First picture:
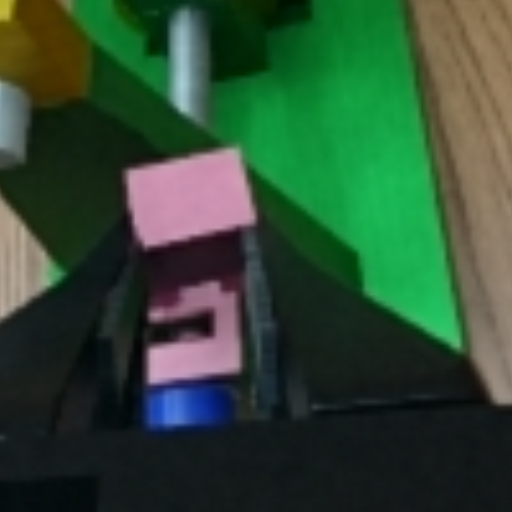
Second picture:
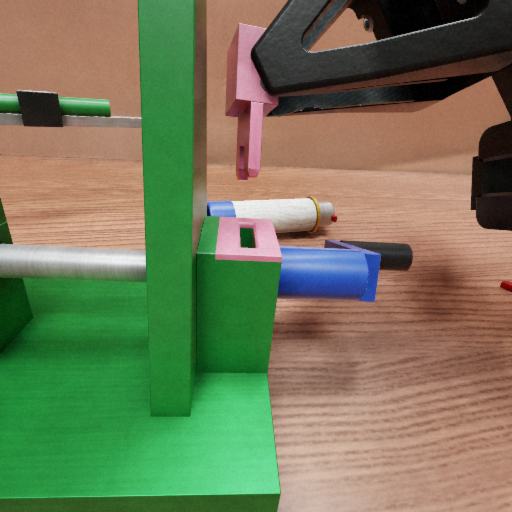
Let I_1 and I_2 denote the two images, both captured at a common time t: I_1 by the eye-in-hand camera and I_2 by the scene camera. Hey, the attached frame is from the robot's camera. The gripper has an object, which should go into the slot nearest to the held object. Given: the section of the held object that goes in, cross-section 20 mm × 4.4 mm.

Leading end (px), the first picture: (200, 292)
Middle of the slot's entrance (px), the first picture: (167, 330)
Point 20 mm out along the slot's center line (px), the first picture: (130, 300)
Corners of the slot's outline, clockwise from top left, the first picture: (123, 324), (213, 309), (213, 336), (122, 351)
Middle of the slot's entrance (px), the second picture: (247, 234)
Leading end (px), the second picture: (246, 179)
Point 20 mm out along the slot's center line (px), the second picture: (251, 175)
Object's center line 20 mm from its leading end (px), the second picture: (249, 120)
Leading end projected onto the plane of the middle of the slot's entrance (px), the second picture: (244, 220)
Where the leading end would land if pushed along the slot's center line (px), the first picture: (226, 316)

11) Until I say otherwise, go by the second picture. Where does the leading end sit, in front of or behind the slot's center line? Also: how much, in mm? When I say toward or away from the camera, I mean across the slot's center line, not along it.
13 mm behind

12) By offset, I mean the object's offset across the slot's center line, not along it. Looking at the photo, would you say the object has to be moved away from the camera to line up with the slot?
No

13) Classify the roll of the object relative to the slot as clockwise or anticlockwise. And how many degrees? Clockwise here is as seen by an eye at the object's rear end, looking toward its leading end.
11 deg anticlockwise

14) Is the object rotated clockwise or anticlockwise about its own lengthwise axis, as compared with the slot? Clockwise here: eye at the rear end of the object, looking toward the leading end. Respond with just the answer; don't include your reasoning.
Anticlockwise

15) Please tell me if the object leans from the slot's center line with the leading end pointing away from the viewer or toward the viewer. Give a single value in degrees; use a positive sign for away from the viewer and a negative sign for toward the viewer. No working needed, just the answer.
-18

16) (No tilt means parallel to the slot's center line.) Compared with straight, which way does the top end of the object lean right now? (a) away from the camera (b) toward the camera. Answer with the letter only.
a

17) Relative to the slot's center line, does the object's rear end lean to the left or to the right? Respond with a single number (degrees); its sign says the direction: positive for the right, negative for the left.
-1

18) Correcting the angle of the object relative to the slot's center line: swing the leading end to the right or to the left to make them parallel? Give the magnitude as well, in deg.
1 deg left

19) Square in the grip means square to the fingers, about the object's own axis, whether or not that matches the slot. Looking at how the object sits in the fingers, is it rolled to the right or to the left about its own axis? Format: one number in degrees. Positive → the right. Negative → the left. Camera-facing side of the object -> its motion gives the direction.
9

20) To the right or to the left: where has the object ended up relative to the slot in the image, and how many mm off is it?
To the left, 2 mm

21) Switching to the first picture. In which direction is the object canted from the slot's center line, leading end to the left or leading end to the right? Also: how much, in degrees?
18 deg left

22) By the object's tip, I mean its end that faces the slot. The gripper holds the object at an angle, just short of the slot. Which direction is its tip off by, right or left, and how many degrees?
Left, 18 degrees

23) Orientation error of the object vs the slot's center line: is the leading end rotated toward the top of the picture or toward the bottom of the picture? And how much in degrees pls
1 deg down

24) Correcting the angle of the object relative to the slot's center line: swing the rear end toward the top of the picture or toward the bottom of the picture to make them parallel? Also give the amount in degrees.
1 deg down
